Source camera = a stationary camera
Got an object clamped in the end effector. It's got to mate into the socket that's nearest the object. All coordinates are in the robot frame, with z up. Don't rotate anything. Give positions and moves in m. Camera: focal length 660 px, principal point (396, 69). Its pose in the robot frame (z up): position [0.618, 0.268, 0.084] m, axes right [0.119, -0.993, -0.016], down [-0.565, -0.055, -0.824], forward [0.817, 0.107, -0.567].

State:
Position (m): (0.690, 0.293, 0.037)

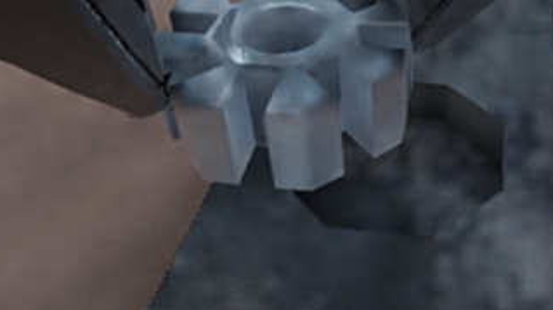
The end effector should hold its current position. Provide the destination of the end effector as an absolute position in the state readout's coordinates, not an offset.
(0.690, 0.293, 0.037)
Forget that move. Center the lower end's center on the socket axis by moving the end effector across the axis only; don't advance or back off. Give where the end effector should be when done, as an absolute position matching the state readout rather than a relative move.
(0.694, 0.280, 0.037)
